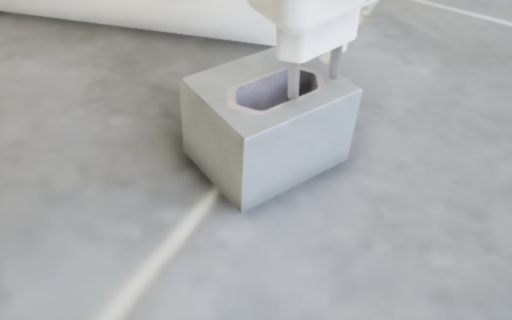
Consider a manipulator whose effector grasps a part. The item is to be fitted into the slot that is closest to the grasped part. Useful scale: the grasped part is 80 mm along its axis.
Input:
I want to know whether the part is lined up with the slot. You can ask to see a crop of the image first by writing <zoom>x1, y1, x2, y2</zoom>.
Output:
<zoom>200, 0, 440, 240</zoom>
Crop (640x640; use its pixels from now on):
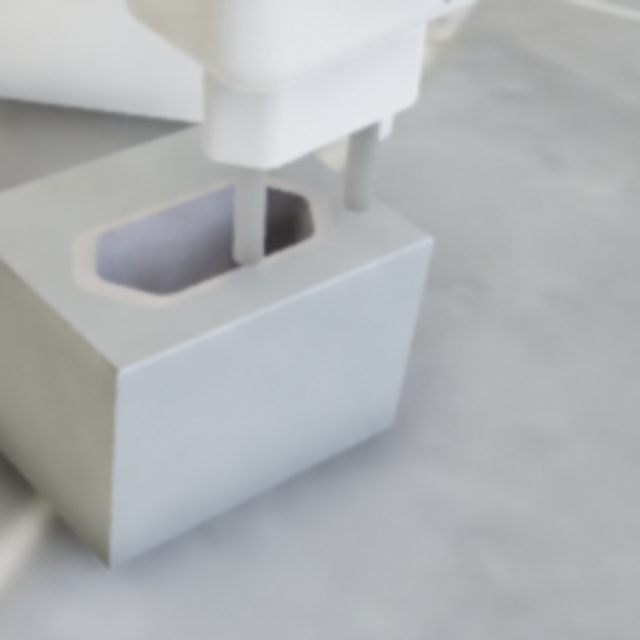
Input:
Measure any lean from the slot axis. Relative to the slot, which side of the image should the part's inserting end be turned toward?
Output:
Left
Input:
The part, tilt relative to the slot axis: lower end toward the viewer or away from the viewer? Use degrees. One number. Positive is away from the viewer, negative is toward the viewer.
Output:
4
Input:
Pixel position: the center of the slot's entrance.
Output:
(206, 235)
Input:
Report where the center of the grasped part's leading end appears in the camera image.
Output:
(304, 229)
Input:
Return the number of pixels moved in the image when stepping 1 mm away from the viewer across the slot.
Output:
4.4
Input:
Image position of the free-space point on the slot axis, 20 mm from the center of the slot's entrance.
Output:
(218, 98)
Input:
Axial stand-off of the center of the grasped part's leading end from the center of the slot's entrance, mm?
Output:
2 mm
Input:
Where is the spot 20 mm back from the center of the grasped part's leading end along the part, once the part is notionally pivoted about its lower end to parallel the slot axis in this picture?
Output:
(324, 91)
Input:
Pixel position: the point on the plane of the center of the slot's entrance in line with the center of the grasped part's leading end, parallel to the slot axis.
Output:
(302, 241)
